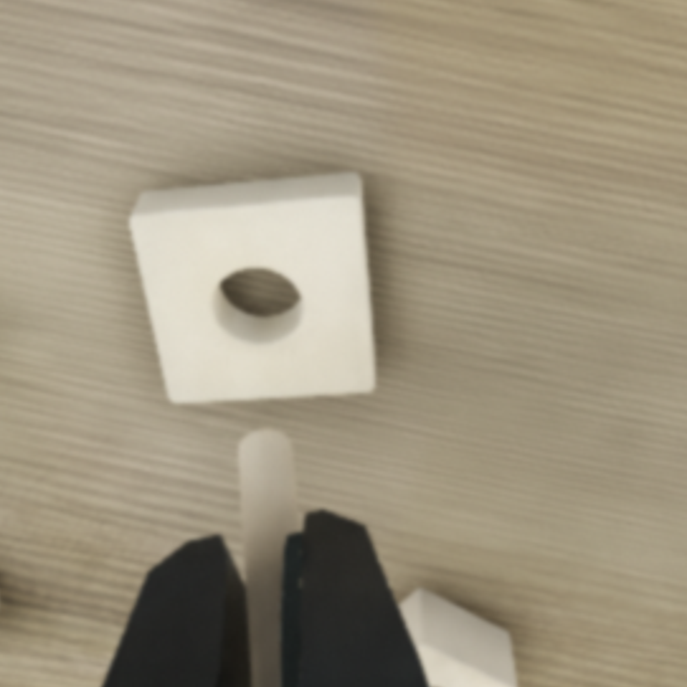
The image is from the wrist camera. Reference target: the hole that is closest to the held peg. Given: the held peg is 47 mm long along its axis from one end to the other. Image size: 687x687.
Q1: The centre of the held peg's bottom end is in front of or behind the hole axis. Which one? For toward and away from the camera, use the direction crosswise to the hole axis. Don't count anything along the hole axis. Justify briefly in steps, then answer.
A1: Leading end at (264, 444), hole at (257, 308)
Gap along the axis ≈ 32.2 mm
Pushed straight in, it lands at (278, 334)
Its miss has a component of 23.1 px away from the viewer
Scale that way ≈ 4.2 px/mm
Offset = 23.1 / 4.2 = 5.5 mm
Final answer: behind
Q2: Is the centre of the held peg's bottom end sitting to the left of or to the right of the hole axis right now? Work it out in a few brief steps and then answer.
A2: Leading end at (264, 444), hole at (257, 308)
Gap along the axis ≈ 32.2 mm
Pushed straight in, it lands at (278, 334)
Its miss has a component of 24.8 px to the right
Scale that way ≈ 5.11 px/mm
Offset = 24.8 / 5.11 = 4.9 mm
Final answer: right
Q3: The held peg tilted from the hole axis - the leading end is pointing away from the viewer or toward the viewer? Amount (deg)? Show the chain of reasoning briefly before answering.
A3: If it were straight, the held peg would be seen about 42° from end-on
It's seen about 51° from end-on
Its rear end leans 51 - 42 = 9° away from the viewer, so its leading end points toward the viewer
Final answer: toward, 9 degrees
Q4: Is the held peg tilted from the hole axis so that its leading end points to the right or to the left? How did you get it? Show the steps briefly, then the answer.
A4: Leading end at (264, 444)
30 mm back along its center line: (277, 605)
If it were straight, that would be at (246, 584)
The difference has a component of 33.7 px to the right
At about 6.9 px/mm, that's 33.7 / 6.9 = 4.9 mm
Its rear end leans asin(4.9 / 30) = 9° that way, so its leading end points to the left
Final answer: left
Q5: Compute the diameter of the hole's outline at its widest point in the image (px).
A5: 91 px
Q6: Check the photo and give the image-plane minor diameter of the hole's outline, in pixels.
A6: 75 px
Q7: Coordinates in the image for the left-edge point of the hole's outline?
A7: (212, 301)
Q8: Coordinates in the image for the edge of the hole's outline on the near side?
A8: (262, 269)
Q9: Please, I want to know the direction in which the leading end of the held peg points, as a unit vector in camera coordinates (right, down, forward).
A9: [-0.08, -0.66, 0.75]
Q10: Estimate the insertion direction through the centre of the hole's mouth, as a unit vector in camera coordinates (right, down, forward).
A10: [0.06, -0.52, 0.85]
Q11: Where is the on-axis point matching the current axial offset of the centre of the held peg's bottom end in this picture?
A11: (239, 415)
